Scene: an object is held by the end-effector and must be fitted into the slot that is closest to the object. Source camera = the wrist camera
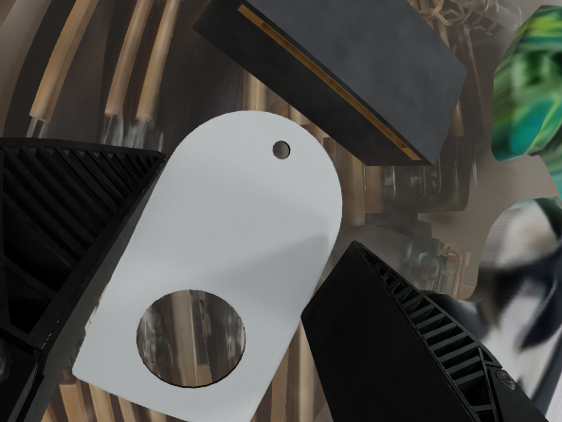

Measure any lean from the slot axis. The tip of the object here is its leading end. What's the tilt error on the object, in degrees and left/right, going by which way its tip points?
5° left
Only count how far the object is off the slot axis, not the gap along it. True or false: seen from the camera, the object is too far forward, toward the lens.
False
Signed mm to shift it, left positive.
-6.7 mm
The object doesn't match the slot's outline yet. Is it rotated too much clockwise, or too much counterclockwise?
It's rotated too much counterclockwise.
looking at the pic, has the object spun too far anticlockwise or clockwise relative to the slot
anticlockwise
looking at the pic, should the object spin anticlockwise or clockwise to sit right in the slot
clockwise
